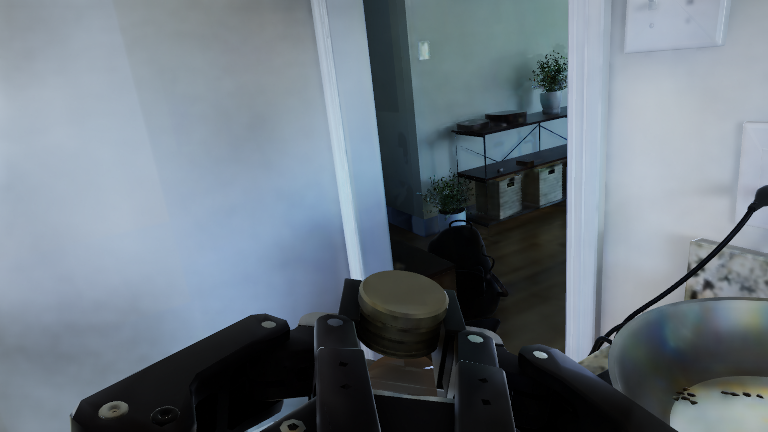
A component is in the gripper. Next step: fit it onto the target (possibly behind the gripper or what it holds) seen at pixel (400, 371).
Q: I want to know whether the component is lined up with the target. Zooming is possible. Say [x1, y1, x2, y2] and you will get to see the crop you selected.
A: [310, 252, 490, 432]
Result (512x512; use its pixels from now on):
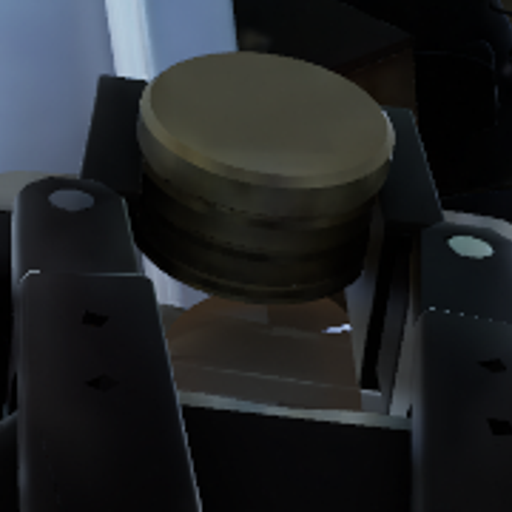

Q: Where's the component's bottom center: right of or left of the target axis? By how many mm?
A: 0.6 mm right

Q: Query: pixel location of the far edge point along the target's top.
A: (251,284)

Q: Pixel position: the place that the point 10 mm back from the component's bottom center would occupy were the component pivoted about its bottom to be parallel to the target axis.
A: (241,155)

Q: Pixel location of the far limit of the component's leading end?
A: (243,160)

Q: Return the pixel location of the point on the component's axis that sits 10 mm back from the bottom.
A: (260,158)

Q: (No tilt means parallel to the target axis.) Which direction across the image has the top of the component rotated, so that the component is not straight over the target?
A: Right

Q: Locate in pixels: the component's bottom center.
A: (249,226)

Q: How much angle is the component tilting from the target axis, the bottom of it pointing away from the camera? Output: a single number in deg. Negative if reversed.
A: 3

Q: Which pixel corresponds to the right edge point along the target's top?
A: (355,329)

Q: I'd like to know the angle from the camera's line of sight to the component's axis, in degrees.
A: 56

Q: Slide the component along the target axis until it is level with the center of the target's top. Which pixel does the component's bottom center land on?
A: (262,338)

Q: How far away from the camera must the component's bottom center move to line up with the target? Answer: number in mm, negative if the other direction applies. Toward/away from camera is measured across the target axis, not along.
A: -0.5

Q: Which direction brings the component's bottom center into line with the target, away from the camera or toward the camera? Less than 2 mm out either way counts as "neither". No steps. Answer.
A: neither

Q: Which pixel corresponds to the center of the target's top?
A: (258,341)
